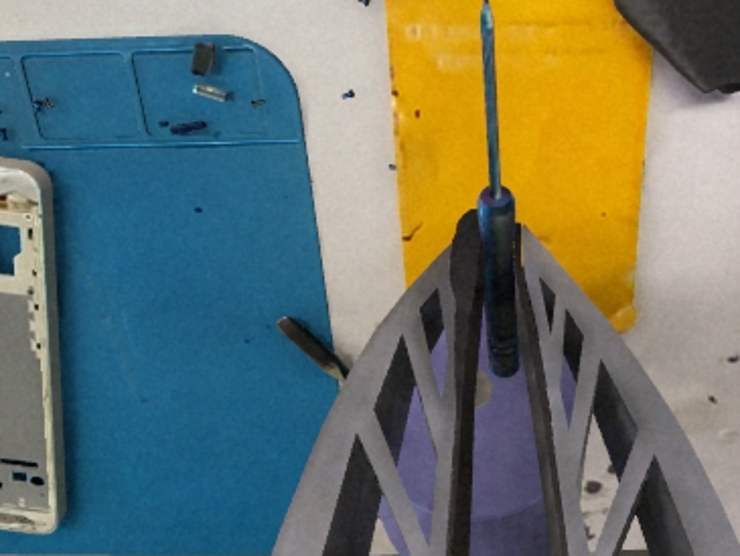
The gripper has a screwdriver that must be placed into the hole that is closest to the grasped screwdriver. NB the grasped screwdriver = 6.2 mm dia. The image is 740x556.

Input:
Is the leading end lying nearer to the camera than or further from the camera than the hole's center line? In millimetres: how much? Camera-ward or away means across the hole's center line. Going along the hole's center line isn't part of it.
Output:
nearer, 4.0 mm
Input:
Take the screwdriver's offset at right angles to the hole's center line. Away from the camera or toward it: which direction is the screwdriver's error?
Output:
Toward the camera.
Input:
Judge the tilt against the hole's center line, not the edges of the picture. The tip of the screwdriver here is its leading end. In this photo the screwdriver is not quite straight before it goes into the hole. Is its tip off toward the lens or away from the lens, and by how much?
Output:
Toward the lens, 3°
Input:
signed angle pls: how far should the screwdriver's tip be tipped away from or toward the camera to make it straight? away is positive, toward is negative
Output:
+3°
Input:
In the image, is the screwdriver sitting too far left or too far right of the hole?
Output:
Right
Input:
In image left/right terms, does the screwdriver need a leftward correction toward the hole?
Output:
Yes
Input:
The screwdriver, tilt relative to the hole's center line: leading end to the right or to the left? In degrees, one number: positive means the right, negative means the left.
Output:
1
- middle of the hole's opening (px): (471, 388)
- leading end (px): (504, 364)
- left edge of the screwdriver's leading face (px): (488, 365)
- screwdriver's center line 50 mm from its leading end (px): (494, 172)
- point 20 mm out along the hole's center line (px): (467, 333)
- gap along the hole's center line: 15.4 mm
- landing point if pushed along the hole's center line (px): (505, 406)
